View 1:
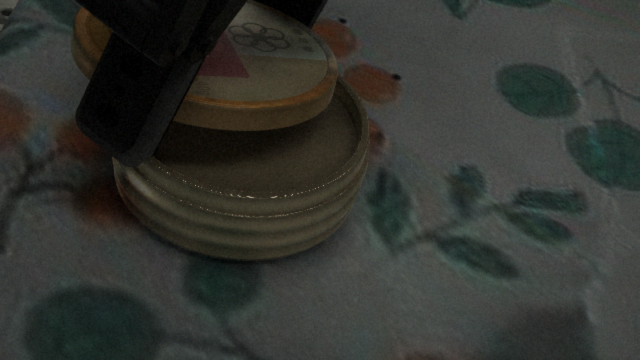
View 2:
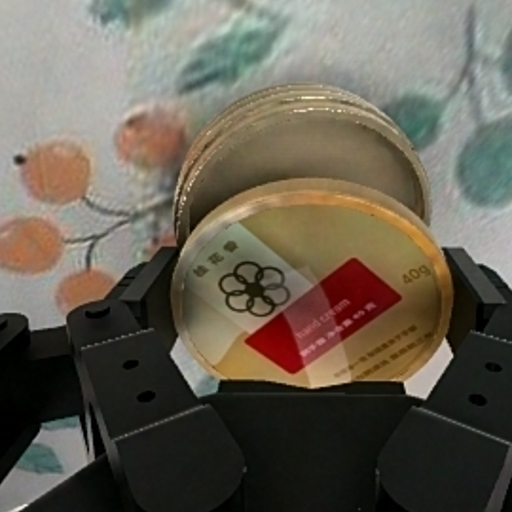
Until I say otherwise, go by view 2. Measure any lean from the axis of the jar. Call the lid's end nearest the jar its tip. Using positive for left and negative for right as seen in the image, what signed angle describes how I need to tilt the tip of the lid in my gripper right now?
11°
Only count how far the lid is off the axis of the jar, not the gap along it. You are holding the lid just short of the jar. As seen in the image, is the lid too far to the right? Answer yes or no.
No
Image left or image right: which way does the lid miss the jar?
Image left
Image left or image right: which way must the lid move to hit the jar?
Image right
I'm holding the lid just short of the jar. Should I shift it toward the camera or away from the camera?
I should shift it toward the camera.
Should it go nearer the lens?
Yes
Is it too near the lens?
No
